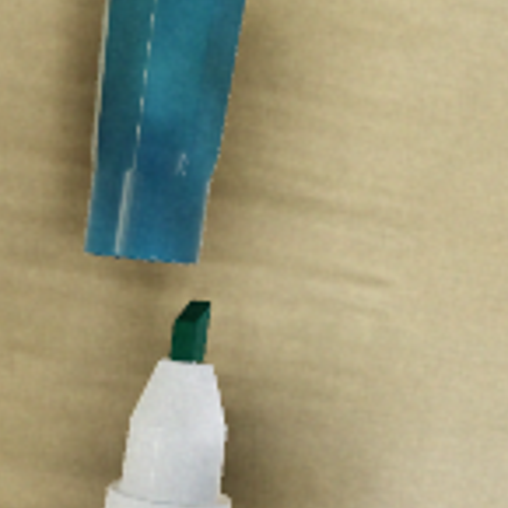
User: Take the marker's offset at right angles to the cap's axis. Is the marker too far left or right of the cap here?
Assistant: right
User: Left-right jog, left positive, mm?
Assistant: 7.7 mm
